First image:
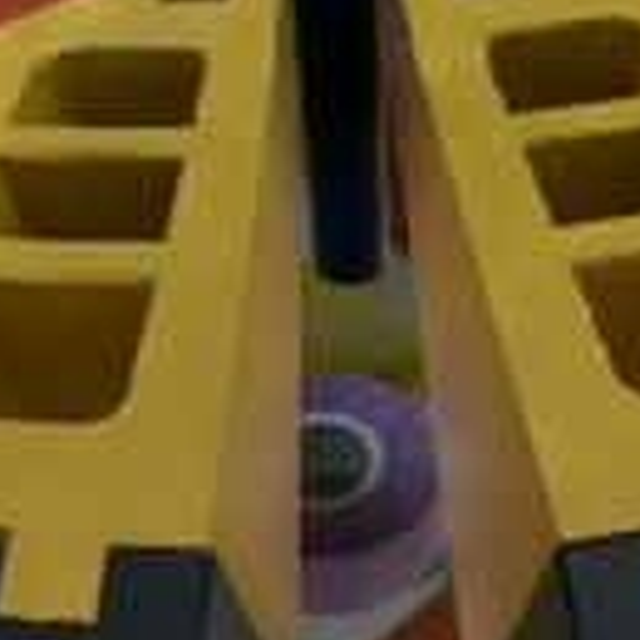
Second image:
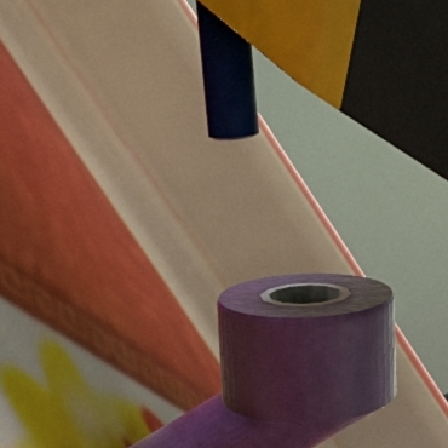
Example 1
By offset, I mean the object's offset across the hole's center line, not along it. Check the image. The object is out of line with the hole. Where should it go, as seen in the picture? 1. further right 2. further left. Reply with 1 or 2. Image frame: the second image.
1

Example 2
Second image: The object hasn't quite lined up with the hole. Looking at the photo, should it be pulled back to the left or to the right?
It should be pulled back to the right.

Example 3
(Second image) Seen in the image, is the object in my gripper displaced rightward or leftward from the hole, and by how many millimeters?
Leftward, 8.8 mm

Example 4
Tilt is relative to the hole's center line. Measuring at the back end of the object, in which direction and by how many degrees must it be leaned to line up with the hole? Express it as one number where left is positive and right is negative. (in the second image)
-3°

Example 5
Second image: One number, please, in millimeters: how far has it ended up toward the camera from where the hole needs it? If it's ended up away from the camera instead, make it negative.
-5.9 mm

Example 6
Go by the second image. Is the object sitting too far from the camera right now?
Yes

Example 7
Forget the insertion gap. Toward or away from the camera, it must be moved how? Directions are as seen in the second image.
Toward the camera
